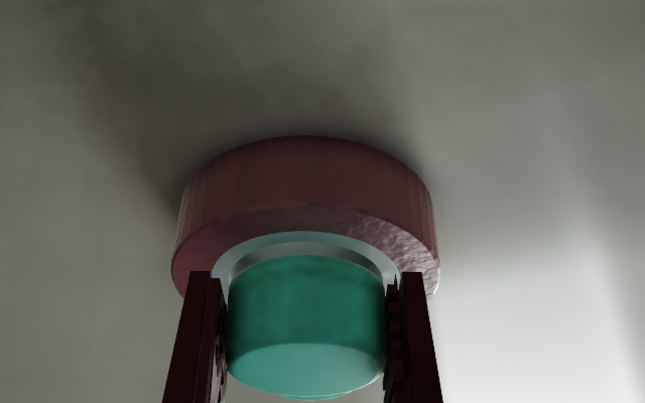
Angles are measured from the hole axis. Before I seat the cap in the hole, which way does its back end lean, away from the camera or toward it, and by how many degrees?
Away from the camera, by 2 degrees.
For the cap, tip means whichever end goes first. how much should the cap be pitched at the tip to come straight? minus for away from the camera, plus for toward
-2°
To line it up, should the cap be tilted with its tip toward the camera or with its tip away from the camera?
Tilt it 2° with its tip away from the camera.
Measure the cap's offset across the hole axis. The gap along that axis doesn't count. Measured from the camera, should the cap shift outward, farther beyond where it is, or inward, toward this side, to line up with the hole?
Outward
